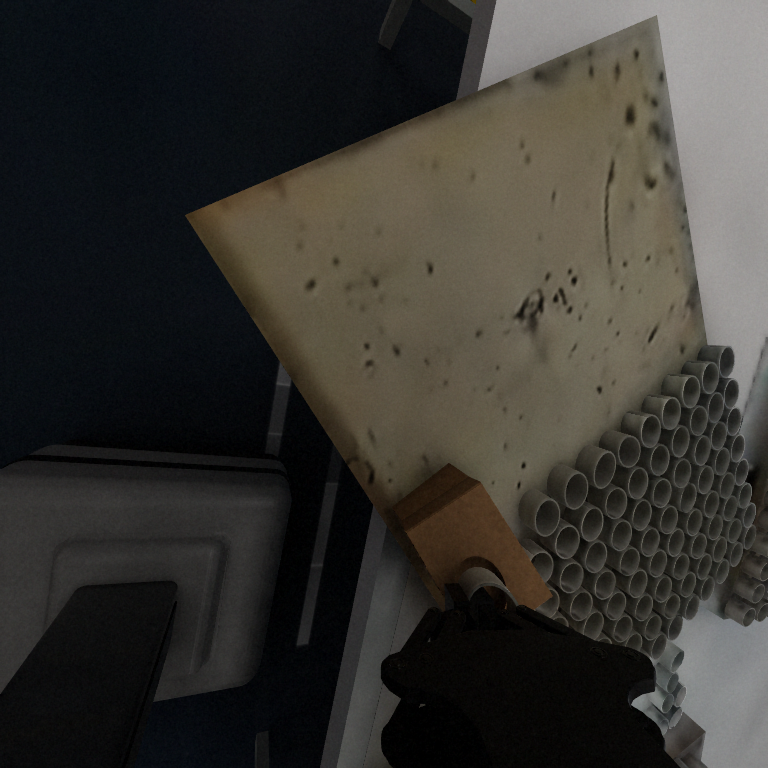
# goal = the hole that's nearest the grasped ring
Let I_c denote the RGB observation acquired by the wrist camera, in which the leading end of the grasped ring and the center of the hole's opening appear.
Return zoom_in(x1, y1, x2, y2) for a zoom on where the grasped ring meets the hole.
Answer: zoom_in(410, 540, 530, 660)
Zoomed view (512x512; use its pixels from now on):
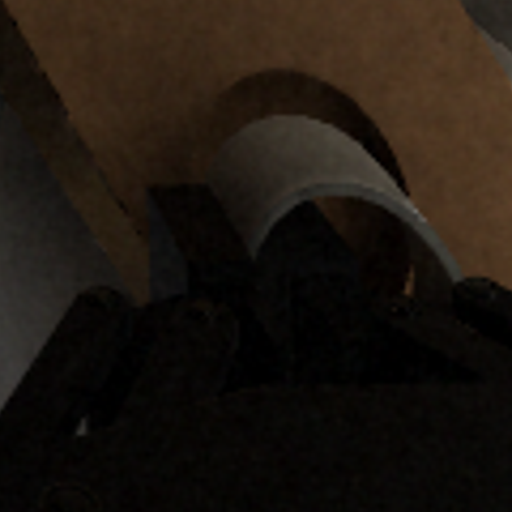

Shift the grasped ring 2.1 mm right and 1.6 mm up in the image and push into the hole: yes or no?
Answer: Yes. It's already straight, so go ahead.
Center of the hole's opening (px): (302, 206)
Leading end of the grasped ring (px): (308, 253)
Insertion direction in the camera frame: [-0.02, 0.15, 0.99]
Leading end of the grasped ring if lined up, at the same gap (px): (324, 239)
